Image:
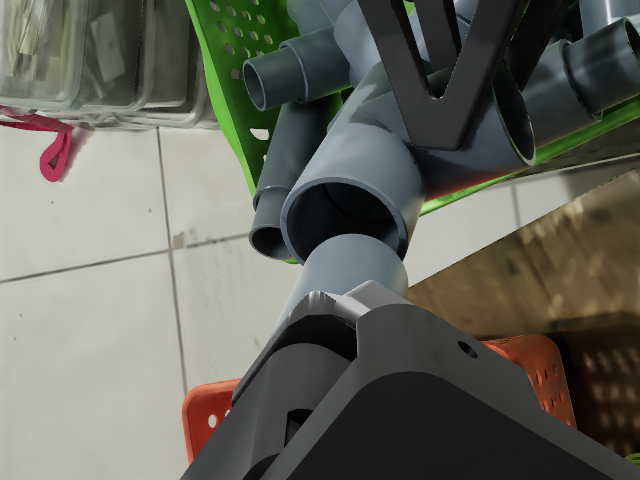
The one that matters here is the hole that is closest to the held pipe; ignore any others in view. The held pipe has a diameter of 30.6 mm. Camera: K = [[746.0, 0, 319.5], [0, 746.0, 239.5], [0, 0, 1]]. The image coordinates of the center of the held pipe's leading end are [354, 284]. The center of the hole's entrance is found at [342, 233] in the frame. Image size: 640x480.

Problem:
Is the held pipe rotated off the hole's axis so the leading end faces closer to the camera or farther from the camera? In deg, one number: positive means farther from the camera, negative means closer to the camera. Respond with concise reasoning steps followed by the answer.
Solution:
If it were straight, the held pipe would be seen about 40° from end-on
It's seen about 23° from end-on
Its back end leans 40 - 23 = 17° closer to the camera, so its leading end points farther from the camera
Answer: 17
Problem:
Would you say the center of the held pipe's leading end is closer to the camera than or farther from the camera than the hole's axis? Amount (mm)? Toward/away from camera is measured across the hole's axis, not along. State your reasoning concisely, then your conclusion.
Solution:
Leading end at [354, 284], hole at [342, 233]
Gap along the axis ≈ 7.2 mm
Pushed straight in, it lands at [360, 269]
Its miss has a component of 25.5 px farther from the camera
Scale that way ≈ 2.74 px/mm
Offset = 25.5 / 2.74 = 9.3 mm
Answer: farther, 9.3 mm
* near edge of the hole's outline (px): [361, 188]
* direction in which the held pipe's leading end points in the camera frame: [0.15, -0.33, 0.93]
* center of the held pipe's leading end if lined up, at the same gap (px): [335, 247]
